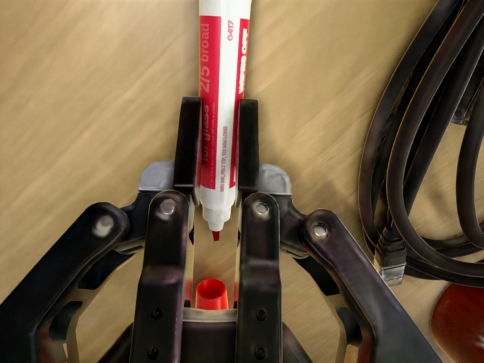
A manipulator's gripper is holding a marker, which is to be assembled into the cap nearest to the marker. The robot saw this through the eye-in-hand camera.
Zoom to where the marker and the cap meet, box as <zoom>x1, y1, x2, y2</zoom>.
<zoom>140, 150, 300, 310</zoom>
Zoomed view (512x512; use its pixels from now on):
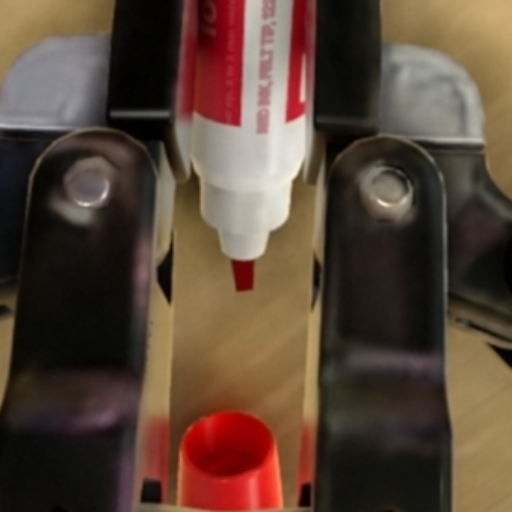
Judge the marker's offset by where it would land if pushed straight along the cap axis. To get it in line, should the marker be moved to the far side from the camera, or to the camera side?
To the camera side, 1 mm.
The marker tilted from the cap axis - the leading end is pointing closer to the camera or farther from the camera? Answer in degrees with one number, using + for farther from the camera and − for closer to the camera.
1.1
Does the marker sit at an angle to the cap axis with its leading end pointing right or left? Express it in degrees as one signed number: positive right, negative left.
-3.5
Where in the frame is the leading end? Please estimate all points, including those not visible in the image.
(243,286)
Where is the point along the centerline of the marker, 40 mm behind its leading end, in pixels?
(252,42)
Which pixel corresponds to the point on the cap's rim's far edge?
(227,413)
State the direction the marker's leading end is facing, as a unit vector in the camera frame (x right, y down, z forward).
[-0.07, 0.90, 0.43]
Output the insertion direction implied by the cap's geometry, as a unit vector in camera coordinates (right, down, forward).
[-0.01, 0.91, 0.42]
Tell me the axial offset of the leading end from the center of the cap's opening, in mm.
30 mm
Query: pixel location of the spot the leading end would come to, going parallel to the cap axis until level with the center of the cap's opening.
(248,438)
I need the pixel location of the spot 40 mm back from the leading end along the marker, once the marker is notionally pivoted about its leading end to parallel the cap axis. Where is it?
(234,40)
